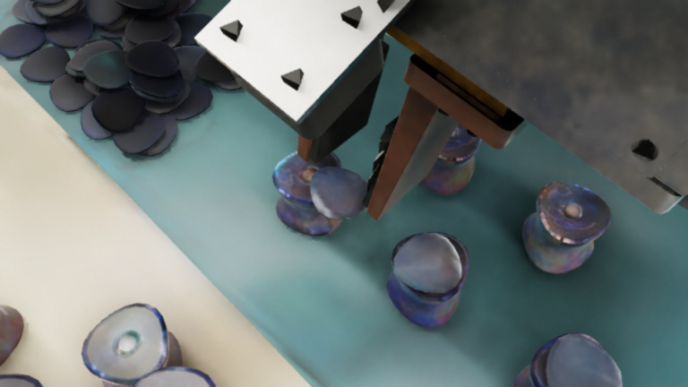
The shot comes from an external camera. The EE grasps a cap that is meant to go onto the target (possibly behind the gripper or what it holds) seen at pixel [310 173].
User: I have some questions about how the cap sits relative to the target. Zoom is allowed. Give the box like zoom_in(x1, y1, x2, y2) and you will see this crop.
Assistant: zoom_in(230, 60, 450, 280)
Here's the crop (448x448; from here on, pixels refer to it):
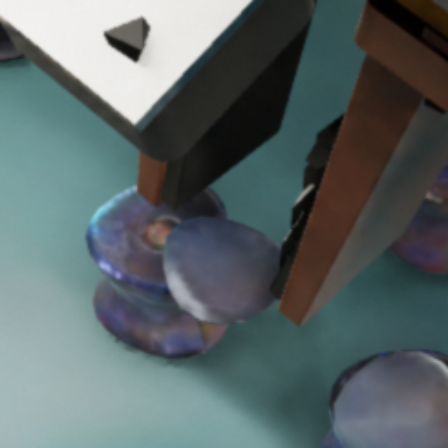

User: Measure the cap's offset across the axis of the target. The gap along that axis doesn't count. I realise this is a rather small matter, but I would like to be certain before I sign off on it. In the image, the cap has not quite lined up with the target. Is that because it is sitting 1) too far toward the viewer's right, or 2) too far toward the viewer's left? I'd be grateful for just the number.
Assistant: 1

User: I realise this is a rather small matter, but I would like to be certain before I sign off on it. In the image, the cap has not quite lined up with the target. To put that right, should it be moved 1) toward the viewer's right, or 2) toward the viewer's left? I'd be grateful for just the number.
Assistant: 2

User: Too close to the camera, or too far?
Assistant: Too close.

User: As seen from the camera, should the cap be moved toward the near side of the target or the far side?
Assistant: far

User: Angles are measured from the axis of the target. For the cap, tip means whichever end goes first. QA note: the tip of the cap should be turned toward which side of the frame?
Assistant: Right
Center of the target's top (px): (162, 231)
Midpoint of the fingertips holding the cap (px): (273, 208)
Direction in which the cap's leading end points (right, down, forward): [-0.16, 0.58, 0.80]
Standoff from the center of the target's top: 2.5 mm
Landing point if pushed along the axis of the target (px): (223, 280)
